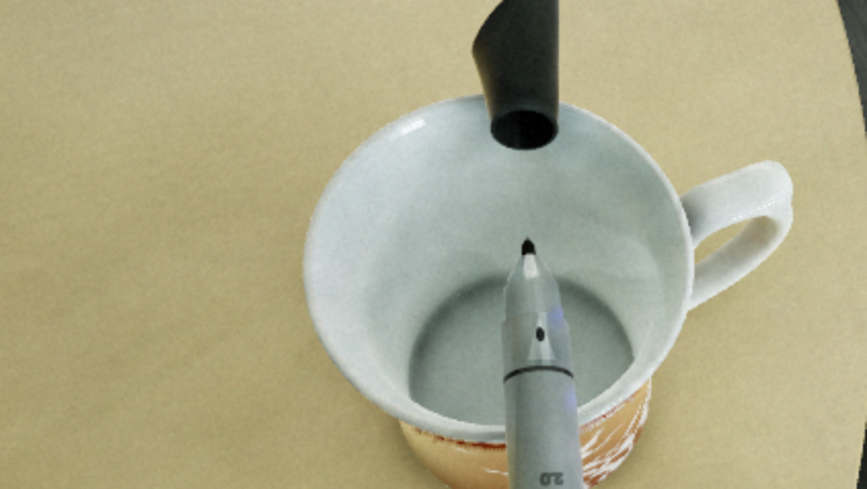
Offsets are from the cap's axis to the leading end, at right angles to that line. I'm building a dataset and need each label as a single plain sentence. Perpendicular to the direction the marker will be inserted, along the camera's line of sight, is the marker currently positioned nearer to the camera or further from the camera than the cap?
It is positioned further from the camera.
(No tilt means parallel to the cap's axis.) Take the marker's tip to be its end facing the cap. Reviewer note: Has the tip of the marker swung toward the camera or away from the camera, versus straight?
The tip has swung 5° away from the camera.
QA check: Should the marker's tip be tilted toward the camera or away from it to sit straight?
The tip should be tilted 5° toward the camera.
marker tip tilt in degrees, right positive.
-3
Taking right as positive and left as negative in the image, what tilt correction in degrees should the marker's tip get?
3°
